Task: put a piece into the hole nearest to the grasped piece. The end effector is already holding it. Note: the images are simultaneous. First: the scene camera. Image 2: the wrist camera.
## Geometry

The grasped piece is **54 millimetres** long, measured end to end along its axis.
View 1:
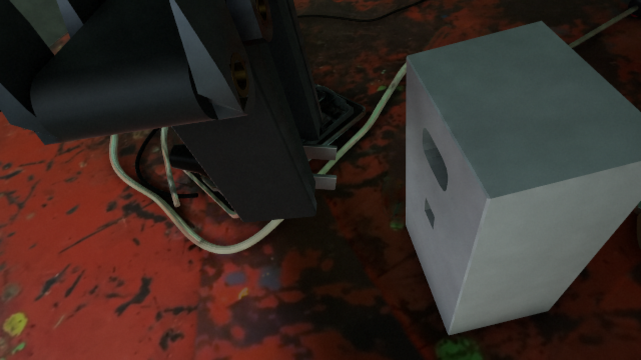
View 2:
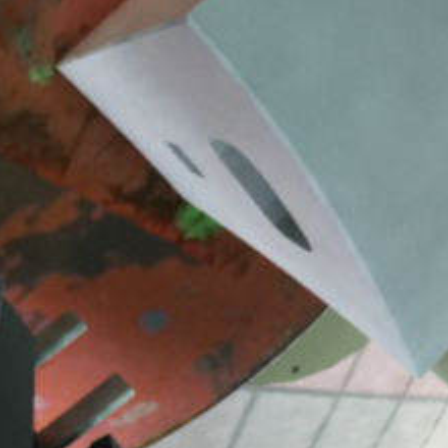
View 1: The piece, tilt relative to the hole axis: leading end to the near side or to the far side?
far side

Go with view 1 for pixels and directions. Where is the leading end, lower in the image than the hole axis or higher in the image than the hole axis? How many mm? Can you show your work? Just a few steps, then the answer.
Leading end at [336, 167], hole at [434, 159]
Gap along the axis ≈ 32.9 mm
Pushed straight in, it lands at [432, 143]
Its miss has a component of 15.8 px toward the top of the picture
Scale that way ≈ 2.98 px/mm
Offset = 15.8 / 2.98 = 5.3 mm
Answer: higher, 5.3 mm

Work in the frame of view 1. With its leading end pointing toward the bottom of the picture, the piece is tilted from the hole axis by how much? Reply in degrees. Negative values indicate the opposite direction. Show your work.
Leading end at [336, 167]
50 mm back along its center line: [185, 157]
If it were straight, that would be at [191, 204]
The difference has a component of 47.1 px toward the top of the picture
At about 3.0 px/mm, that's 47.1 / 3.0 = 15.7 mm
Its rear end leans asin(15.7 / 50) = 18° that way, so its leading end points toward the bottom of the picture
Answer: 18

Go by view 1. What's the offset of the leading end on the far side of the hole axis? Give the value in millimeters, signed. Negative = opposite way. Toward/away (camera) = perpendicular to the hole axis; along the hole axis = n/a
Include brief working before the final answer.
View 1: leading end at [336, 167], hole at [434, 159]
View 2: leading end at [103, 351], hole at [261, 195]
Let g be the gap along the axis, d the offset away from view 1's camera, and s the offset downward in view 1
s ≈ -5.3 mm
In view 1 it looks 31.0 mm out along the axis: 0.96 g + 0.27 d + 0.01 s = 31.0
In view 2 it looks 0.5 mm across the axis (down is positive): -0.93 d + 0.36 s = 0.5
Solving: g = 33.1 mm, d = -2.6 mm
Answer: -2.6

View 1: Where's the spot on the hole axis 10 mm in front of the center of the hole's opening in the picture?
[405, 166]

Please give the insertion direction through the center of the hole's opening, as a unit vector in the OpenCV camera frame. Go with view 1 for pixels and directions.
[0.97, -0.25, -0.02]

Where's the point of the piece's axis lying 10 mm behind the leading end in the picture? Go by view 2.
[48, 394]

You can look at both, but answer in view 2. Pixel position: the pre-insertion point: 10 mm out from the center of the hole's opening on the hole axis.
[215, 240]

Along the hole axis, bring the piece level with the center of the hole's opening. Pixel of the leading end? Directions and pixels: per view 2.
[270, 191]
